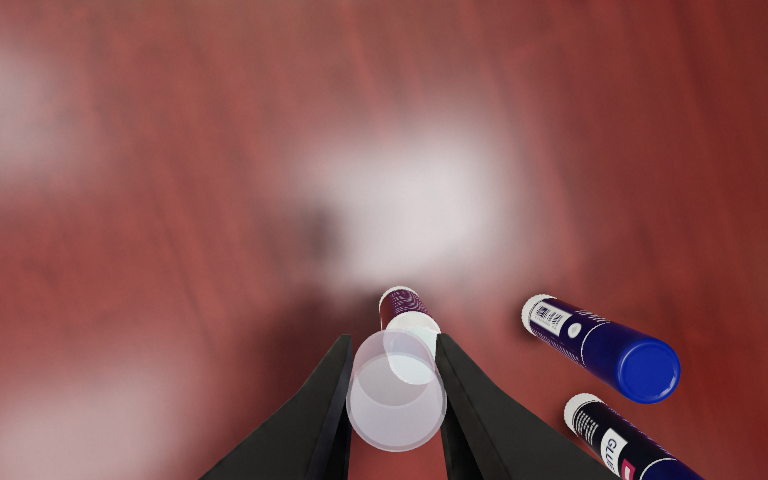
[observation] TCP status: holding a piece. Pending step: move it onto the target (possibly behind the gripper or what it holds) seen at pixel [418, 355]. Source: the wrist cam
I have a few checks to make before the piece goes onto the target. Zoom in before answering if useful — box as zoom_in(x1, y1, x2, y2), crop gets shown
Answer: zoom_in(270, 210, 480, 420)
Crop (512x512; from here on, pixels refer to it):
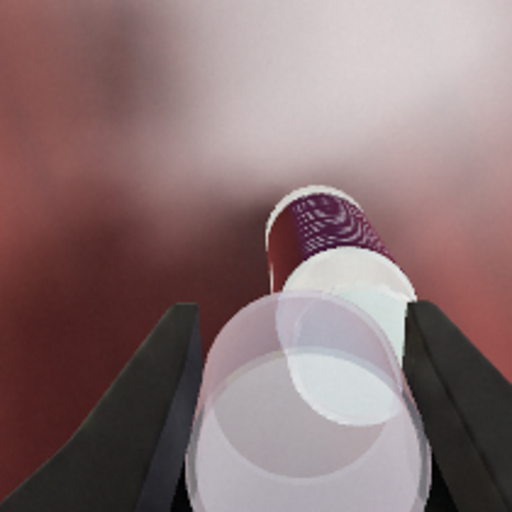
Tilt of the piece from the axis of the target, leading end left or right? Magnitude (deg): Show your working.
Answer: Leading end at (302, 387)
20 mm back along its center line: (307, 452)
If it were straight, that would be at (313, 454)
The difference has a component of 5.4 px left
At about 9.44 px/mm, that's 5.4 / 9.44 = 0.6 mm
Its tail end leans asin(0.6 / 20) = 2° that way, so its leading end points right
=> Right, 2°
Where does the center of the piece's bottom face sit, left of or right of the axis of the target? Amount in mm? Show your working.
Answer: Leading end at (302, 387), target at (361, 354)
Gap along the axis ≈ 26.0 mm
Pushed straight on, it lands at (291, 326)
Its miss has a component of 59.6 px left
Scale that way ≈ 6.57 px/mm
Offset = 59.6 / 6.57 = 9.1 mm
=> Left, 9.1 mm
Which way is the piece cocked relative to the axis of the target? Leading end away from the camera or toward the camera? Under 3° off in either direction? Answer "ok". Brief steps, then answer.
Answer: Leading end at (302, 387)
20 mm back along its center line: (307, 452)
If it were straight, that would be at (313, 454)
The difference has a component of 4.0 px toward the camera
At about 9.24 px/mm, that's 4.0 / 9.24 = 0.4 mm
Its tail end leans asin(0.4 / 20) = 1° that way, so its leading end points away from the camera
=> ok
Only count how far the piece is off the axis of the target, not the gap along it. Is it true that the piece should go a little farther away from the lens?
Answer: Yes
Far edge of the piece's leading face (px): (328, 482)
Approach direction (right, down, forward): [-0.04, -0.04, 1.00]
